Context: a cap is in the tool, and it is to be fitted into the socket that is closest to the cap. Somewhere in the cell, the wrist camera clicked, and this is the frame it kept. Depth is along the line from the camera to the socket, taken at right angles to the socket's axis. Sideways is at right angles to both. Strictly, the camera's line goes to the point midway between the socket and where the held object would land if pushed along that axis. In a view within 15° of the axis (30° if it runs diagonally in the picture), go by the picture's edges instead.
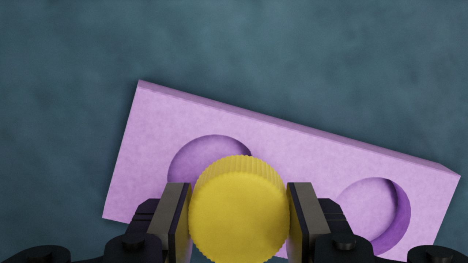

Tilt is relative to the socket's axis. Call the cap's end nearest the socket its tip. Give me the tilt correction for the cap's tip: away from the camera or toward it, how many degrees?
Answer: Toward the camera, 5°
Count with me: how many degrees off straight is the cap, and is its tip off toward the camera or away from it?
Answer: 5 degrees, away from the camera.
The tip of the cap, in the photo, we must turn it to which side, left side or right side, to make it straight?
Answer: left
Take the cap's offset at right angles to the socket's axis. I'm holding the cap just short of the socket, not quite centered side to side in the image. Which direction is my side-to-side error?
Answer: Rightward.
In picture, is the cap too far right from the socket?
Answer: Yes
